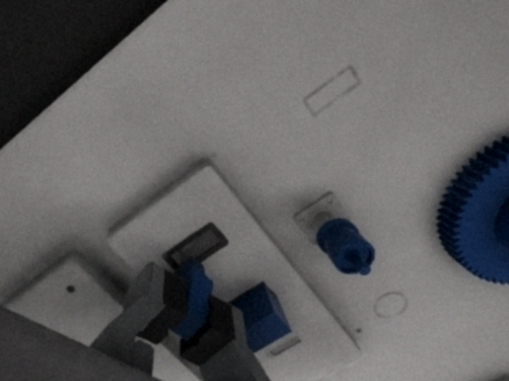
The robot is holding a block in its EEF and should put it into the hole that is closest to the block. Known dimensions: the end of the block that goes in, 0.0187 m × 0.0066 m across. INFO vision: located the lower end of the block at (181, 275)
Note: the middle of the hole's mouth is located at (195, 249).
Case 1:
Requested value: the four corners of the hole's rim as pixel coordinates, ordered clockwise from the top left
(169, 256), (210, 228), (221, 242), (181, 268)

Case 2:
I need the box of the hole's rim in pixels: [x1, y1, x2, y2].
[169, 228, 221, 268]

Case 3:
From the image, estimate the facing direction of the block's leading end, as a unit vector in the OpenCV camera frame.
[-0.01, -0.38, 0.92]

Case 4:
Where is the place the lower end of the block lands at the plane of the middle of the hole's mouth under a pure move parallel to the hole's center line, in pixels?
(180, 271)

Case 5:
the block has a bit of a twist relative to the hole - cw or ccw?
ccw

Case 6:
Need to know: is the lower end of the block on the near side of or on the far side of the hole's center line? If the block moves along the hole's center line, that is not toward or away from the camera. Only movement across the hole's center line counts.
Far side

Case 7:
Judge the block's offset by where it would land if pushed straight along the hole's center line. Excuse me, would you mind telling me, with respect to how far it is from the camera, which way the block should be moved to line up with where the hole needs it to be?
Nearer the camera

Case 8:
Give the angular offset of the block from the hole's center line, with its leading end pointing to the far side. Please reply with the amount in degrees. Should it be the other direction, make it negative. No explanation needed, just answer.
0
